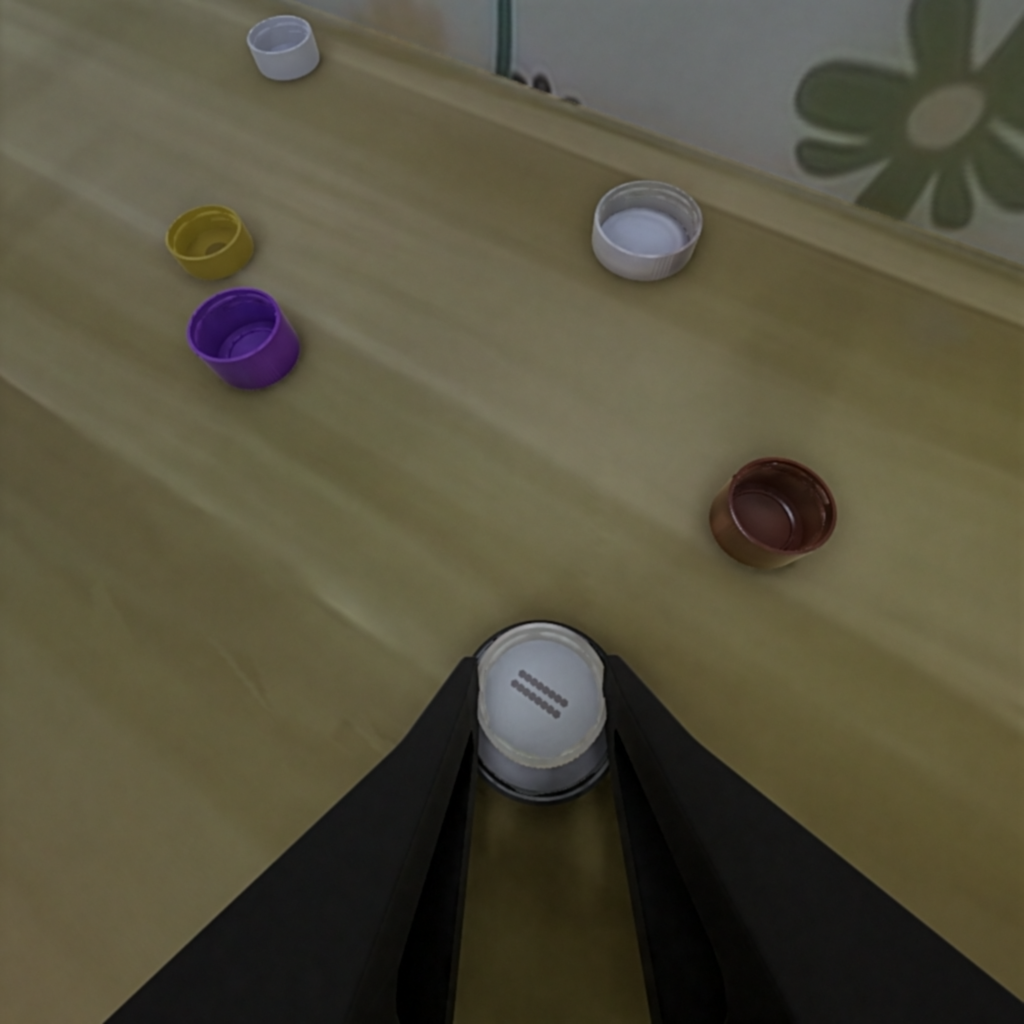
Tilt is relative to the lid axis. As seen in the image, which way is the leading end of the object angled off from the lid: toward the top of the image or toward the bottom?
bottom
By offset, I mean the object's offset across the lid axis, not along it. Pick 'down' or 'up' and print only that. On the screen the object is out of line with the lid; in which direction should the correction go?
down
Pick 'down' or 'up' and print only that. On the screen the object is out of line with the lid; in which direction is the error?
up
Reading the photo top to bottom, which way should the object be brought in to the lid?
Toward the bottom
